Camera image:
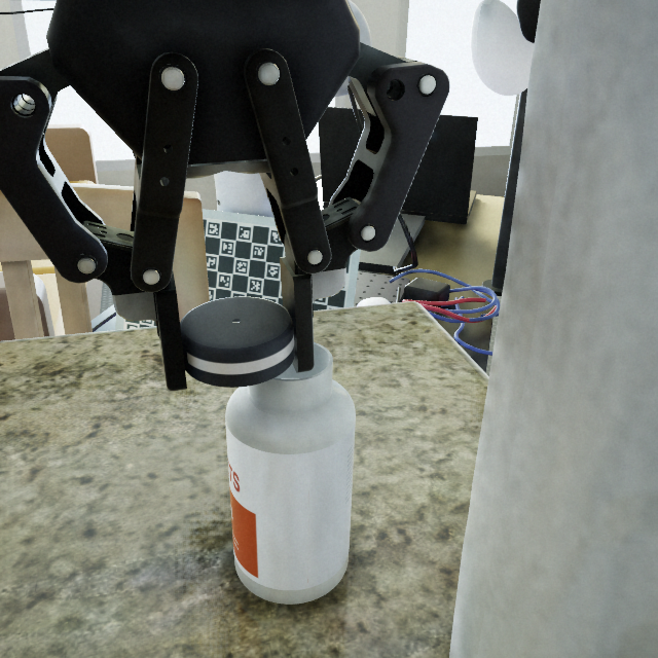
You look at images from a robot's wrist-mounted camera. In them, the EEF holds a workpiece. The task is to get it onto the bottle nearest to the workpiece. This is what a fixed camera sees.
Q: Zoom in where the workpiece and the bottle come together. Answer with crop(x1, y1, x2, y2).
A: crop(80, 210, 440, 570)
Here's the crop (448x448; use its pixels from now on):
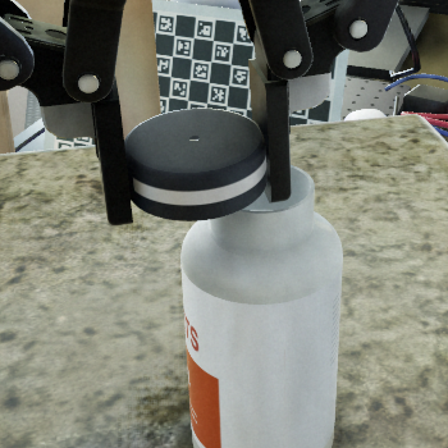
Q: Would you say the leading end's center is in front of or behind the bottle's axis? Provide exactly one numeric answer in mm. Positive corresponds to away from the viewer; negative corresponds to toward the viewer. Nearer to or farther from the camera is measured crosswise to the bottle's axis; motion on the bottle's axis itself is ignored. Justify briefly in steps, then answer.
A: Leading end at (197, 182), bottle at (261, 185)
Gap along the axis ≈ 5.5 mm
Pushed straight on, it lands at (198, 199)
Its miss has a component of 11.7 px toward the viewer
Scale that way ≈ 1.71 px/mm
Offset = 11.7 / 1.71 = 6.8 mm
=> -6.8
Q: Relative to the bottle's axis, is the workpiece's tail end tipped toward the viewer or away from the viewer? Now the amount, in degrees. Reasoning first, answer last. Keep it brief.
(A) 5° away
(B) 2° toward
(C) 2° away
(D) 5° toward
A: Leading end at (197, 182)
10 mm back along its center line: (195, 152)
If it were straight, that would be at (196, 151)
The difference has a component of 0.7 px toward the viewer
At about 1.64 px/mm, that's 0.7 / 1.64 = 0.4 mm
Its tail end leans asin(0.4 / 10) = 2° that way, so its leading end points away from the viewer
=> B
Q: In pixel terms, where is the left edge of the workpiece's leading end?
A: (127, 186)
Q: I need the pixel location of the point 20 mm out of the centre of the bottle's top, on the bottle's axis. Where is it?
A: (261, 125)
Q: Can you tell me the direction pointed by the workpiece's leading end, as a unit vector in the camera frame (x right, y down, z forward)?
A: [0.00, 0.87, 0.49]
